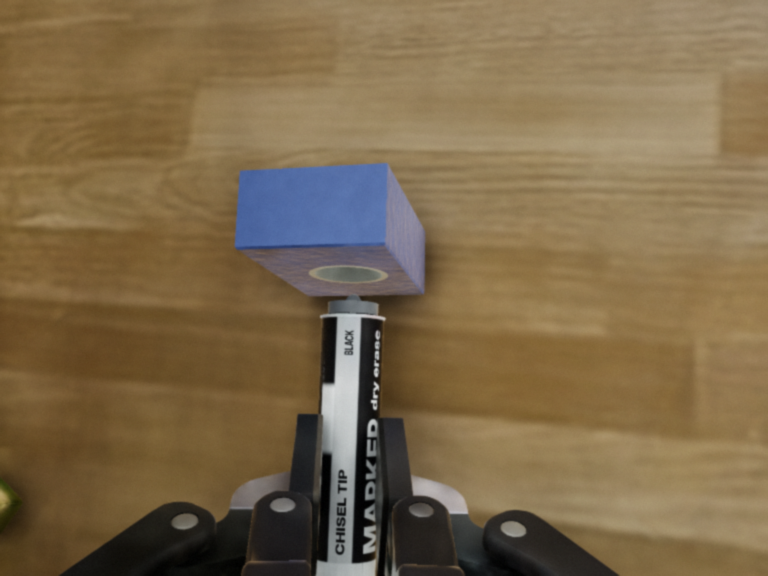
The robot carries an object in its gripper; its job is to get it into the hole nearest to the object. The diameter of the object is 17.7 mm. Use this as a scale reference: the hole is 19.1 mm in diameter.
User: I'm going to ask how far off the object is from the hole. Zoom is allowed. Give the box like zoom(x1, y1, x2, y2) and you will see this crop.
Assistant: zoom(170, 236, 510, 576)
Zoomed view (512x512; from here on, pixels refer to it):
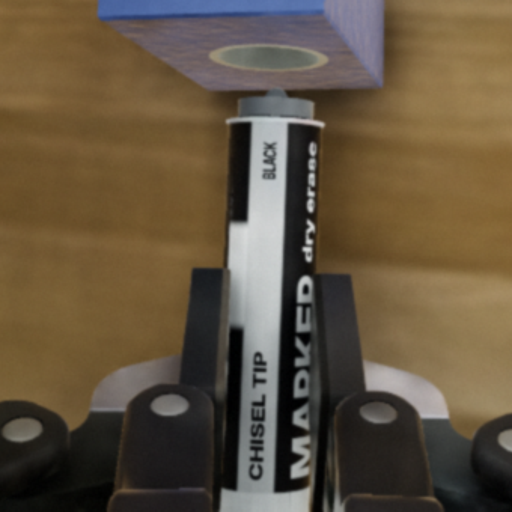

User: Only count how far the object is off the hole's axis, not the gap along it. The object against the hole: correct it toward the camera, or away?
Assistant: away

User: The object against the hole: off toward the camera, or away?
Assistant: toward the camera

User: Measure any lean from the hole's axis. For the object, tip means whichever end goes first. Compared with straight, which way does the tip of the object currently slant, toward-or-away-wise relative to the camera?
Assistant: Toward the camera

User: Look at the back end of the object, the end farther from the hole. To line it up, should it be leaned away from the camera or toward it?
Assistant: Toward it
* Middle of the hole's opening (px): [268, 58]
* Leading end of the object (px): [276, 87]
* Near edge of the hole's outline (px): [269, 46]
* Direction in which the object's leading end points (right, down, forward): [0.03, -0.99, 0.14]
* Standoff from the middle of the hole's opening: 6.8 mm
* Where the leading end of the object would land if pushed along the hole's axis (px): [277, 51]
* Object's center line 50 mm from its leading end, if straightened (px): [266, 371]
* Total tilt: 3.5 degrees
